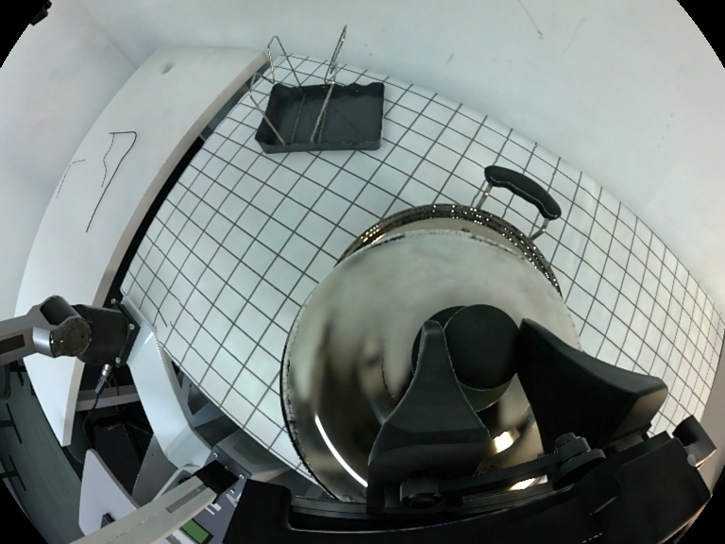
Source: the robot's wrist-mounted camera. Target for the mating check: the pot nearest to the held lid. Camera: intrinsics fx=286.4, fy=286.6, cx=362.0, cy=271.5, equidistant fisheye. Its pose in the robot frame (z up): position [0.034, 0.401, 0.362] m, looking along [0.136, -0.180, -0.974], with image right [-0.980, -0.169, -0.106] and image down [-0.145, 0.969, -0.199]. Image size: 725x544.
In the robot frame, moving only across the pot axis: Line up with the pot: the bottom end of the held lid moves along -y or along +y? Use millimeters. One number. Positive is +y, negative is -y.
-29
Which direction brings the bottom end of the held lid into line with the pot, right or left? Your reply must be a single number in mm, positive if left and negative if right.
-15
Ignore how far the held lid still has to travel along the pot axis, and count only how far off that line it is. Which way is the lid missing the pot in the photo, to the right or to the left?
It's missing it to the left.
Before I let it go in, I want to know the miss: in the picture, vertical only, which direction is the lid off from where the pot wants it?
Down
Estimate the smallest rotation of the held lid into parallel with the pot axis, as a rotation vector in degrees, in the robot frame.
[-17, 1, 0]
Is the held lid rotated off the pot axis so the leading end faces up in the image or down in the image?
down
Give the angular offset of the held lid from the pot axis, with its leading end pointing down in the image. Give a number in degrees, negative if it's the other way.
+16
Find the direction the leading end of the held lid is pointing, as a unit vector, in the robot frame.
[0.02, 0.29, -0.96]
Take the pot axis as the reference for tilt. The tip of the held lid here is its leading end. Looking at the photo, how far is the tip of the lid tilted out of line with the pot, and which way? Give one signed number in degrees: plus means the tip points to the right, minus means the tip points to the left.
-4°
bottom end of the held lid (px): (443, 373)
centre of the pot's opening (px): (451, 332)
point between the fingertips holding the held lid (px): (478, 337)
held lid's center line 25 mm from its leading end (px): (453, 368)
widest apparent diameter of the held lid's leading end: 297 px
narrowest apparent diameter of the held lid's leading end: 292 px
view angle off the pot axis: 12°
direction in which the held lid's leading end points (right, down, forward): [0.04, 0.47, 0.88]
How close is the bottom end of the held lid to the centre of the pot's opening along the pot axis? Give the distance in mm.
Can't tell exactly when looking along the axis: probably 41 to 65 mm. A side view would settle it.
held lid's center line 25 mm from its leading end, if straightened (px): (451, 380)
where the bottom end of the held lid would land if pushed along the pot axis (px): (434, 365)
